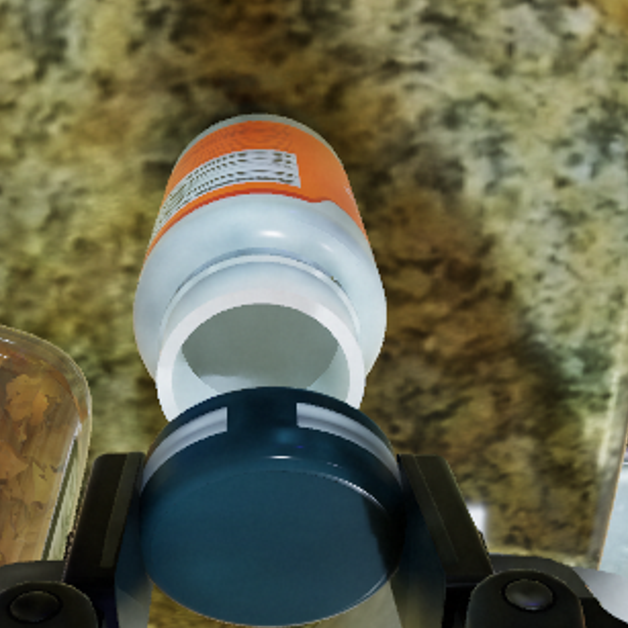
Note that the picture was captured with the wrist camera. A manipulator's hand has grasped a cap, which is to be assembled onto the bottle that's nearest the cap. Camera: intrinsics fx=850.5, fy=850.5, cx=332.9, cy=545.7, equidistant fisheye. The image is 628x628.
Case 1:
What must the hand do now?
Tilt the cap's tail end 9° towards the camera, pivoting on its leading end. Shift the cap 1.1 mm left and 2.3 mm towards the camera. Then guide it straight on.
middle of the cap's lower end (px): (270, 483)
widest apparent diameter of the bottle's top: 208 px
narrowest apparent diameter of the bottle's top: 178 px
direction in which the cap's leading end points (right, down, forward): [-0.07, -0.78, 0.63]
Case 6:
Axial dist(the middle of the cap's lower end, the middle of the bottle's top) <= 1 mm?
no
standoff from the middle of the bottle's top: 25.5 mm
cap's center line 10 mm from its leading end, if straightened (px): (271, 525)
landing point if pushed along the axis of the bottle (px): (267, 395)
